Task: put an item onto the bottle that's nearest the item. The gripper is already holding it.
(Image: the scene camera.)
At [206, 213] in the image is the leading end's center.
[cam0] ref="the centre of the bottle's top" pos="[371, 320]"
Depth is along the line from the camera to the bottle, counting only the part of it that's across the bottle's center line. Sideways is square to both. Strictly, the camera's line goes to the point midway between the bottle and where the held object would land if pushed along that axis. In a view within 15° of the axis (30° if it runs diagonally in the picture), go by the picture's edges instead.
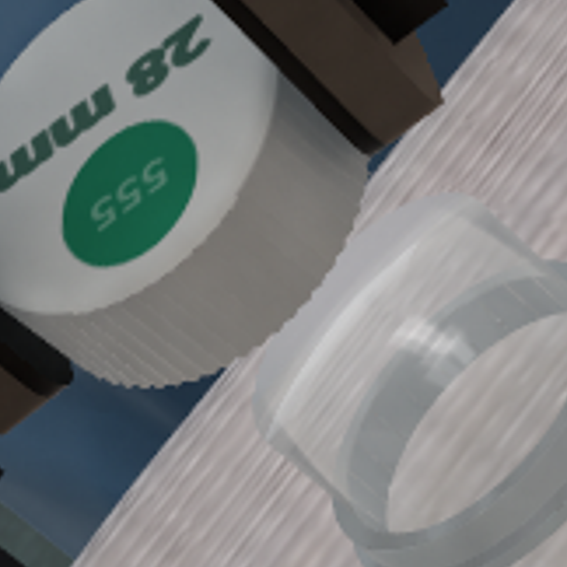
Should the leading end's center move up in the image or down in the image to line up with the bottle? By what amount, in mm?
up, 2.5 mm

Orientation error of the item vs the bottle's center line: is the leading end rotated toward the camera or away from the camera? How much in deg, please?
away, 17.2°

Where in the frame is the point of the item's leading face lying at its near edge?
[309, 305]

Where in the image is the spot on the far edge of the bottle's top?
[317, 271]

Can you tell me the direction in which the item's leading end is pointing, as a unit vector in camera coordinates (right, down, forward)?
[0.50, 0.42, 0.75]

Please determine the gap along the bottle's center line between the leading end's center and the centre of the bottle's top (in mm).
17.1 mm

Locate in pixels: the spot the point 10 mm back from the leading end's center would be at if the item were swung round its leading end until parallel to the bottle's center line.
[117, 133]

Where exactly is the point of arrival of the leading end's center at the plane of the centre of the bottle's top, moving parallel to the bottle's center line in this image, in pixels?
[351, 343]
